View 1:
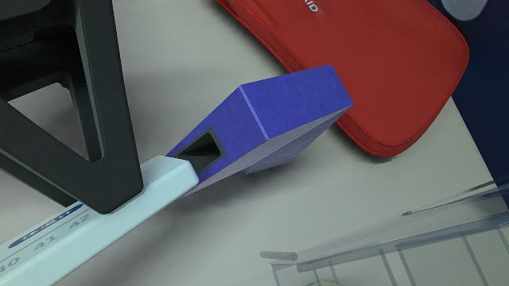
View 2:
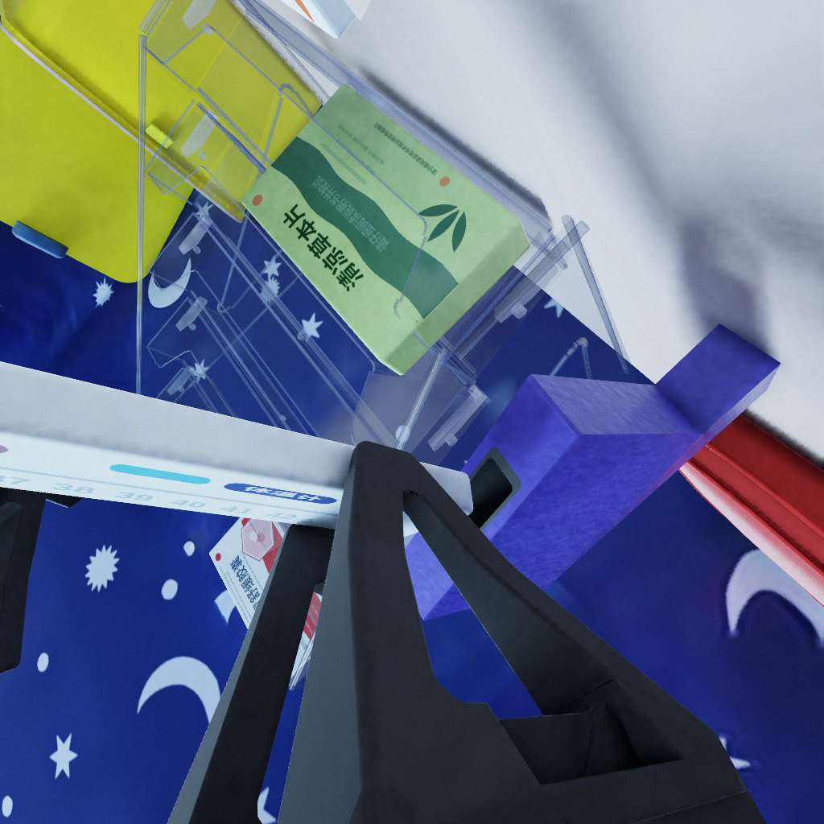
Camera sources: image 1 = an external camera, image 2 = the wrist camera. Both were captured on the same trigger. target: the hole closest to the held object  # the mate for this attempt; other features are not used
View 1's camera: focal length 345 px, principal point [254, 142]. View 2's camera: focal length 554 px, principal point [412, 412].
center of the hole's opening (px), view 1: [197, 155]
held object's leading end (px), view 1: [180, 166]
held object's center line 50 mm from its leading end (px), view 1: [52, 246]
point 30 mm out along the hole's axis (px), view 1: [131, 180]
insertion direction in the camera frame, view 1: [0.69, -0.28, 0.67]
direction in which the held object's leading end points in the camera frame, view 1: [0.68, -0.47, 0.57]
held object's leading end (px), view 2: [439, 509]
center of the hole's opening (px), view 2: [473, 508]
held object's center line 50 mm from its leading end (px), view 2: [259, 477]
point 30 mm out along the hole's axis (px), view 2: [381, 519]
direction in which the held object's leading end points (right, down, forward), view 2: [0.78, 0.23, 0.58]
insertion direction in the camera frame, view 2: [0.80, 0.02, 0.60]
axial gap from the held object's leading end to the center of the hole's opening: 10.3 mm
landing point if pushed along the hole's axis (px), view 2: [468, 506]
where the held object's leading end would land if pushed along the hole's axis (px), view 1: [200, 158]
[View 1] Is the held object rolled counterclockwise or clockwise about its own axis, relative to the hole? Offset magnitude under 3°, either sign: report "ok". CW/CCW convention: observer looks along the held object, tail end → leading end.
clockwise
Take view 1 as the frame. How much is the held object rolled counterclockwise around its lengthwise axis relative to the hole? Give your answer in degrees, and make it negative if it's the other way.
-22
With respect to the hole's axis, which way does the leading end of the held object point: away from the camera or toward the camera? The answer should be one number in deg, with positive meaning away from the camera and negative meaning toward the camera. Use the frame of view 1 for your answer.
-7
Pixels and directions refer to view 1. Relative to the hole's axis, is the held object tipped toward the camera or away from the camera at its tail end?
away
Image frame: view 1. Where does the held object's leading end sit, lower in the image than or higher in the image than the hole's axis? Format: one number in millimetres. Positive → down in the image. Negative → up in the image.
1.5
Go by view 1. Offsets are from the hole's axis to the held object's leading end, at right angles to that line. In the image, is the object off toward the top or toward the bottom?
Bottom
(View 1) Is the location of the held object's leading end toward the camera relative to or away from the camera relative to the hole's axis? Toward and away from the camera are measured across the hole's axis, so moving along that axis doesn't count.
toward
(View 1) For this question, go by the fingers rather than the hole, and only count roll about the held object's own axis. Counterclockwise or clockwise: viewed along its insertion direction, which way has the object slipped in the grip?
It has slipped clockwise in the grip.
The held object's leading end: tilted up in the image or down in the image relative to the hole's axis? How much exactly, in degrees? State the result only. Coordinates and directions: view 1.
up, 10°
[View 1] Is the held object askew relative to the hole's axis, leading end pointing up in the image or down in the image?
up
